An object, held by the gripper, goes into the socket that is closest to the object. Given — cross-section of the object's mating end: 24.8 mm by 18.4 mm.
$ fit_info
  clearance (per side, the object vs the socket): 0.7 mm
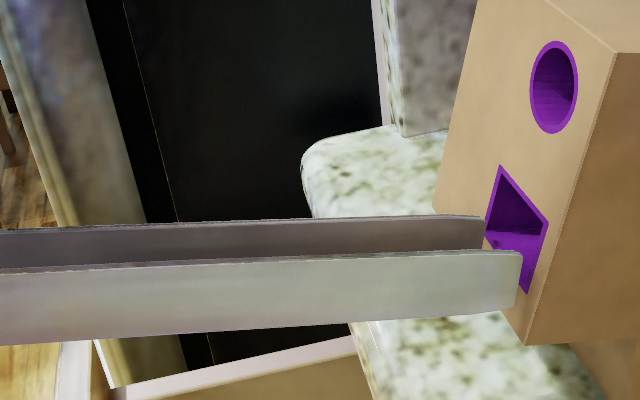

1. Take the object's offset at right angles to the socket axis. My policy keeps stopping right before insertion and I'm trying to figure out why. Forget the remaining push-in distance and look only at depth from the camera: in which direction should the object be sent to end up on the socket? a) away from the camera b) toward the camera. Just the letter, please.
b
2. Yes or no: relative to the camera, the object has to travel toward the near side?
Yes
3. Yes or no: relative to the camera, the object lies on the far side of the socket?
Yes
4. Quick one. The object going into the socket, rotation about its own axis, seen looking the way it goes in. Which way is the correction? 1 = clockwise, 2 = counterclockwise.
1
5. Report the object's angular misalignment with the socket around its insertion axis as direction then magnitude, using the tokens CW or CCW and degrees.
CCW 8
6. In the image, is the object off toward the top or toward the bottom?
Bottom
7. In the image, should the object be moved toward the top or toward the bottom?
Top
